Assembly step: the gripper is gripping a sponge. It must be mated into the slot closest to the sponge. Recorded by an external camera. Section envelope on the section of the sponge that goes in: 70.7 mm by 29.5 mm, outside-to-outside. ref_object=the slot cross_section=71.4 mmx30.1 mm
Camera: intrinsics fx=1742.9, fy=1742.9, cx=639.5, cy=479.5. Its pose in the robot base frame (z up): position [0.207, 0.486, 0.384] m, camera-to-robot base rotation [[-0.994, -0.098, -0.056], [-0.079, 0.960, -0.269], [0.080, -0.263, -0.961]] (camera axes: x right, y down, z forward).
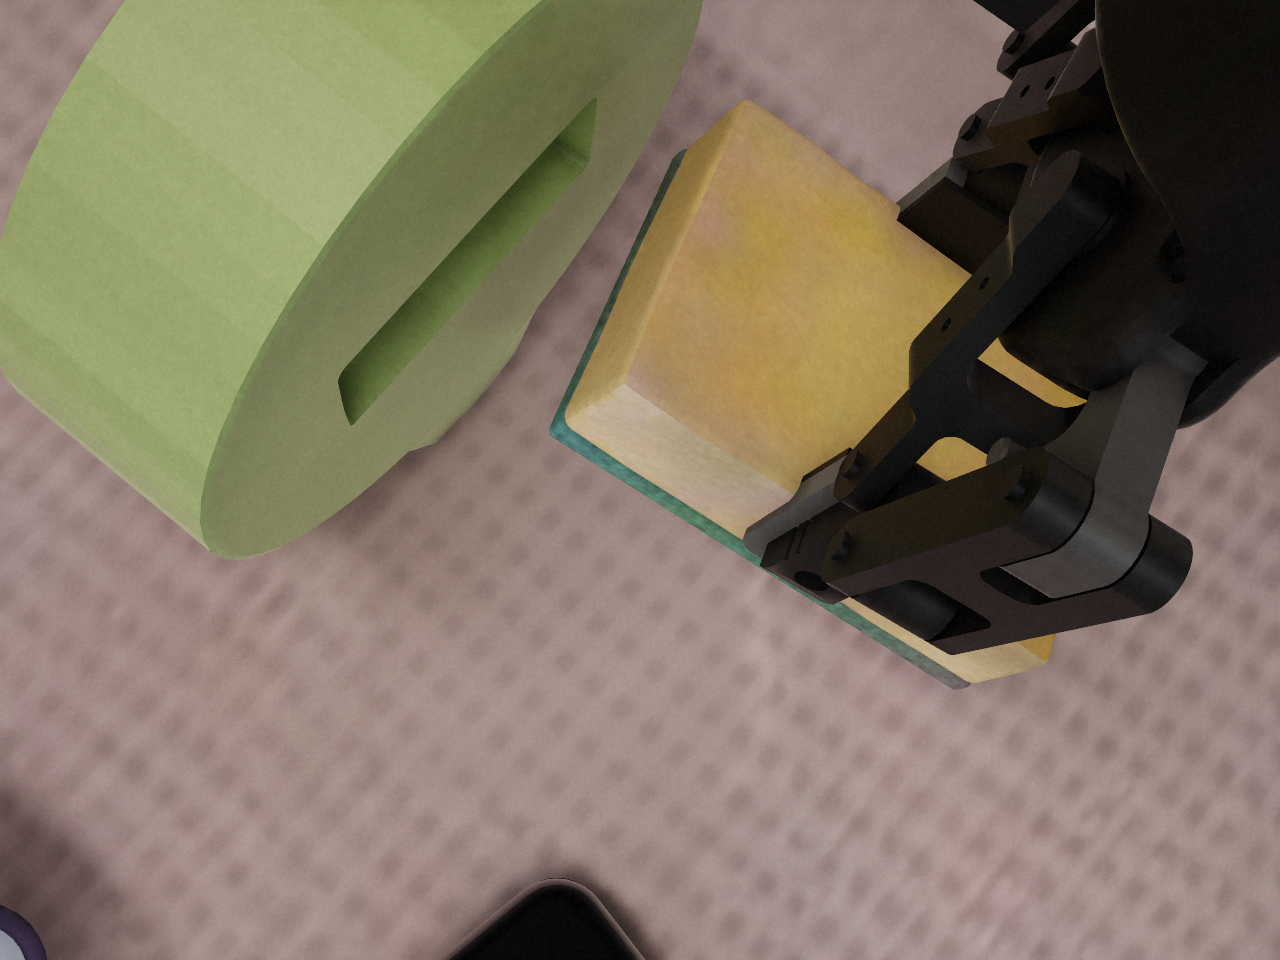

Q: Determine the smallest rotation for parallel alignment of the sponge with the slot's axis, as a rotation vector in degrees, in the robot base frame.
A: [12, 17, -12]
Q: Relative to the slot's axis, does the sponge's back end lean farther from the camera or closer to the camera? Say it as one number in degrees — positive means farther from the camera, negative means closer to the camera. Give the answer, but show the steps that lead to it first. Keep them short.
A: If it were straight, the sponge would be seen about 80° from end-on
It's seen about 103° from end-on
Its back end leans 103 - 80 = 23° farther from the camera, so its leading end points closer to the camera
=> 23
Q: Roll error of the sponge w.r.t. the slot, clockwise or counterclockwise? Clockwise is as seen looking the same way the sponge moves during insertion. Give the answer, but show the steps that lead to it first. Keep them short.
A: Across its leading end, its midline runs from (577, 407) to (707, 122)
Matched to the slot, that would run from (557, 418) to (730, 106)
So it's rolled about 15° clockwise
=> clockwise
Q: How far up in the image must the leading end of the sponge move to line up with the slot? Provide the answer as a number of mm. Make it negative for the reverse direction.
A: -20.3
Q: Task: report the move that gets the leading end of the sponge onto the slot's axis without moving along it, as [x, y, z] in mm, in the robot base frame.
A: [11.8, 17.4, -1.3]
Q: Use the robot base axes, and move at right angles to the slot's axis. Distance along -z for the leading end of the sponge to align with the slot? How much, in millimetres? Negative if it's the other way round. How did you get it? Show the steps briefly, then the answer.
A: Move down in the image ≈ 20.3 mm, along [0.53, 0.78, -0.32]
Move farther from the camera ≈ -5.6 mm, along [-0.18, -0.27, -0.95]
z: 20.3 × -0.32 + -5.6 × -0.95 = -1.2 mm
=> 1.2
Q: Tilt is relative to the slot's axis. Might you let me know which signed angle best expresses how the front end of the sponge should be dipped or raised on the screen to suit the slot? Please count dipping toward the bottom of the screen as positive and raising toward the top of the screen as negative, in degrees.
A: -4°
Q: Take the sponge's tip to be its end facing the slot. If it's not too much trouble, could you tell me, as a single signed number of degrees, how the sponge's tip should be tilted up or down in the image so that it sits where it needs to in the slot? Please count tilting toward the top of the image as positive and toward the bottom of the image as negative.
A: +4°
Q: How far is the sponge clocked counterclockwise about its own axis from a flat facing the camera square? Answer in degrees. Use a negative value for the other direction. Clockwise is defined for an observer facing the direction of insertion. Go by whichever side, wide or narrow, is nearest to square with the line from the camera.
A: -36
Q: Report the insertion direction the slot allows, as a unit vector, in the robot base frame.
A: [0.83, -0.56, 0.00]
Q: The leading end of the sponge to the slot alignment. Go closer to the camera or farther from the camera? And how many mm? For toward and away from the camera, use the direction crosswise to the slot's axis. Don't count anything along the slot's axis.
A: closer, 5.6 mm
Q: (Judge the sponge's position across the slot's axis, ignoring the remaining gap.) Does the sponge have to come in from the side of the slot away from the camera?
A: Yes
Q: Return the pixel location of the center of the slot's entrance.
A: (471, 262)
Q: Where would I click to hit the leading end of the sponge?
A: (645, 258)
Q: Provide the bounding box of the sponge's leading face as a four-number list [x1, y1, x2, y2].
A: [541, 88, 747, 432]
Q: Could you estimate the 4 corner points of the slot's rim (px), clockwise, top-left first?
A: (598, 90), (589, 163), (349, 428), (335, 377)
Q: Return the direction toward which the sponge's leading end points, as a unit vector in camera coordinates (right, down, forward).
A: [-0.81, -0.51, -0.30]
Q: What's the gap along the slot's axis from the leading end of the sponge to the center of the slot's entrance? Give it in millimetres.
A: 24.1 mm
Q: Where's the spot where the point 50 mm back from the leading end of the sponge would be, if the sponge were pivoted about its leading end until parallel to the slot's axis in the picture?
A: (860, 424)
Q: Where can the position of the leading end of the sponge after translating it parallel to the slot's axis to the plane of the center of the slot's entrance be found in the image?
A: (545, 179)
